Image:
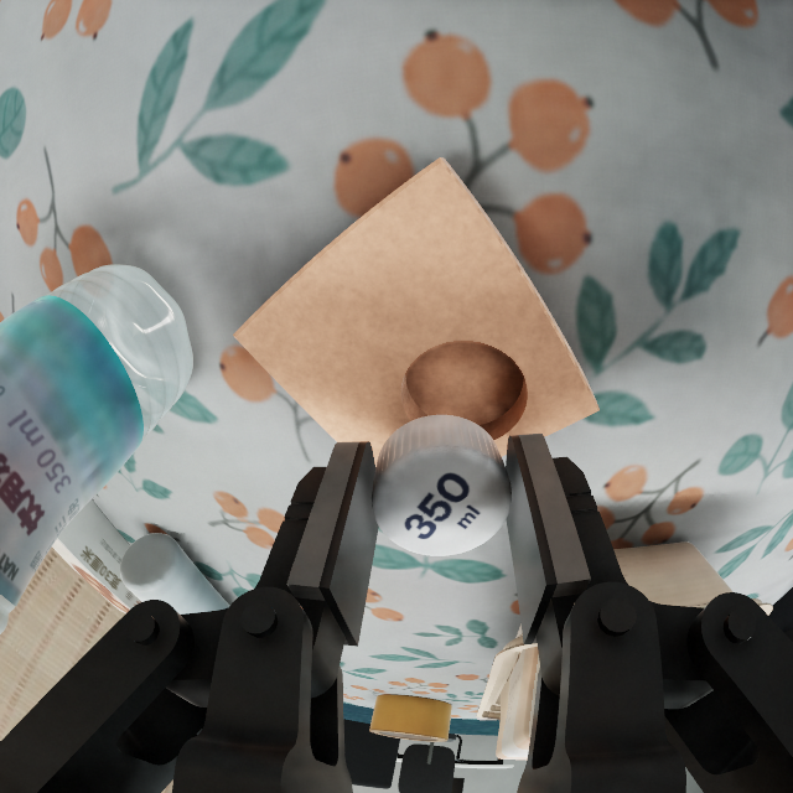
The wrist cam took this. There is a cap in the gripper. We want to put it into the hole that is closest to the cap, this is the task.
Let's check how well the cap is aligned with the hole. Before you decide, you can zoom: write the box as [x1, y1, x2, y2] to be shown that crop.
[330, 270, 620, 560]
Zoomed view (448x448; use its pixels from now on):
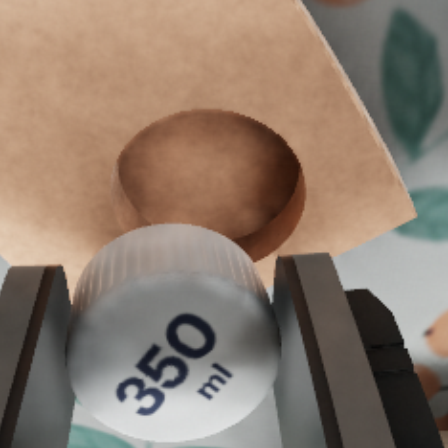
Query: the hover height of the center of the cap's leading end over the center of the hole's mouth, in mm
15.9
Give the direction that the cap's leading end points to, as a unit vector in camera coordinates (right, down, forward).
[0.04, -0.38, 0.93]
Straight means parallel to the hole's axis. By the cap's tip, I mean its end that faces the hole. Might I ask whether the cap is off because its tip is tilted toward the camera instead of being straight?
No
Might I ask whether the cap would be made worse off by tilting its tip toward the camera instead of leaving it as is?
No
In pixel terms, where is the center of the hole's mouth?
[207, 198]
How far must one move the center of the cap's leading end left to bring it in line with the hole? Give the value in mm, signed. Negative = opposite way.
-4.7
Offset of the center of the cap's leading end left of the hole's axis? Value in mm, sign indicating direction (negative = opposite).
4.7
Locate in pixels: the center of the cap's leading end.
[169, 310]
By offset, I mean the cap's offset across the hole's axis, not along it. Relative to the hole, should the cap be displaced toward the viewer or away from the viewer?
Toward the viewer
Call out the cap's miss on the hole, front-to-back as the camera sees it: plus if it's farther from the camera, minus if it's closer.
+10.3 mm
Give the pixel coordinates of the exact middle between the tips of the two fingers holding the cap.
[172, 341]
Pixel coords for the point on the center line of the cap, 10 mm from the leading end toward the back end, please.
[173, 349]
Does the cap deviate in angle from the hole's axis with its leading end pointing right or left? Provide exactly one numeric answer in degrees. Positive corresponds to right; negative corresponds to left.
-7
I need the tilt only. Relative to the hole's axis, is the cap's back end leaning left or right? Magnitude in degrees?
7° right
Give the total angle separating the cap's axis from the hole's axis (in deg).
15
